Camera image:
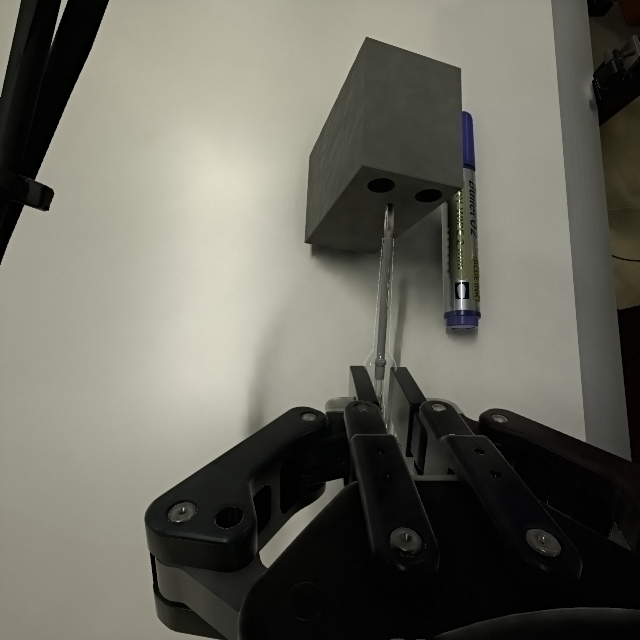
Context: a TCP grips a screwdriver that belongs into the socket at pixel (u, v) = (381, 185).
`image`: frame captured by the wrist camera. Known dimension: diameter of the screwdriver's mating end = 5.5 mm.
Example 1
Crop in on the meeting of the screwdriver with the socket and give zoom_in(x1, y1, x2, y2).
zoom_in(310, 130, 460, 280)
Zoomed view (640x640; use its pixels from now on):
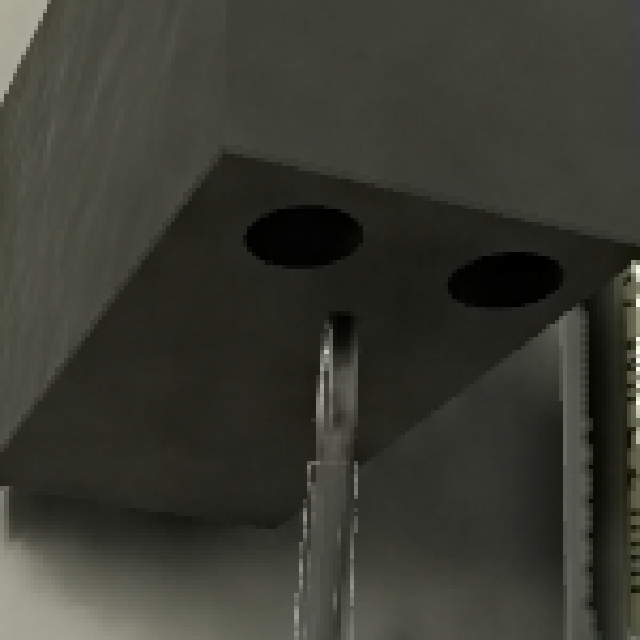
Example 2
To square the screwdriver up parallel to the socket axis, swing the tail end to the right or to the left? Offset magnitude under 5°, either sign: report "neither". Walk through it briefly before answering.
Leading end at [342, 313]
20 mm back along its center line: [329, 529]
If it were straight, that would be at [339, 515]
The difference has a component of 9.7 px to the left
At about 10.79 px/mm, that's 9.7 / 10.79 = 0.9 mm
Its tail end leans asin(0.9 / 20) = 3° that way, so its leading end points to the right
Final answer: neither
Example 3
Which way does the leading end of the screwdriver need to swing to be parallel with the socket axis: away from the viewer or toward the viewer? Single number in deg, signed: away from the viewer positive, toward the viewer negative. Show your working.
If it were straight, the screwdriver would be seen about 63° from end-on
It's seen about 83° from end-on
Its tail end leans 83 - 63 = 20° away from the viewer, so its leading end points toward the viewer
Final answer: 20
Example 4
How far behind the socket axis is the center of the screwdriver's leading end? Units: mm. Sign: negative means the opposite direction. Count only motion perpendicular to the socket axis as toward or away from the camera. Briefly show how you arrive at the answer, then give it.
Leading end at [342, 313], socket at [303, 238]
Gap along the axis ≈ 4.1 mm
Pushed straight in, it lands at [343, 273]
Its miss has a component of 37.4 px away from the viewer
Scale that way ≈ 5.56 px/mm
Offset = 37.4 / 5.56 = 6.7 mm
Final answer: 6.7
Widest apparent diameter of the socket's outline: 119 px
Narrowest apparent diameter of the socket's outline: 62 px
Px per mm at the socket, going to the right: 11.1
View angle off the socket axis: 60°
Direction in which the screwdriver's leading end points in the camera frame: [0.03, -0.98, -0.17]
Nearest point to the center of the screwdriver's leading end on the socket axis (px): [303, 279]
